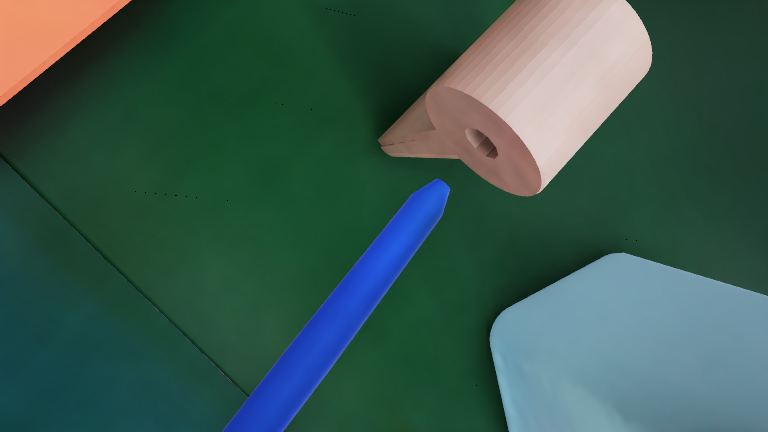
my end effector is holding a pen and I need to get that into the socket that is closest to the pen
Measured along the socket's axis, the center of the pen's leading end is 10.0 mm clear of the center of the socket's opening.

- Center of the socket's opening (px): [481, 143]
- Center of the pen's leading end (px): [442, 184]
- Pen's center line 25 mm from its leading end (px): [356, 296]
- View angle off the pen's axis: 70 degrees
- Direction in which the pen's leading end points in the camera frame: [0.60, -0.76, 0.26]
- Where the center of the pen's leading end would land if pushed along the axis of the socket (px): [479, 146]

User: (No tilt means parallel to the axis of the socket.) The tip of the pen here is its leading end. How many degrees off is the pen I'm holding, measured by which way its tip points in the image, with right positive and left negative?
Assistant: -5°

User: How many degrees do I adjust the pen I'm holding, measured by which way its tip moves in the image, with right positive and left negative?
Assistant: 5°

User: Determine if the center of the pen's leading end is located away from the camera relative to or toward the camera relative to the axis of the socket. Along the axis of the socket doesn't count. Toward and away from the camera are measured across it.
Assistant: Away

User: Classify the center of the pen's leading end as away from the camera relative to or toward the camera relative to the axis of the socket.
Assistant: Away

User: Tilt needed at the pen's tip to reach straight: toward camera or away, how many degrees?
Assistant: Toward, 2°

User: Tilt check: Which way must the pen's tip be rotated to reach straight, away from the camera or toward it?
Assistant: The tip must be rotated 2° toward the camera.
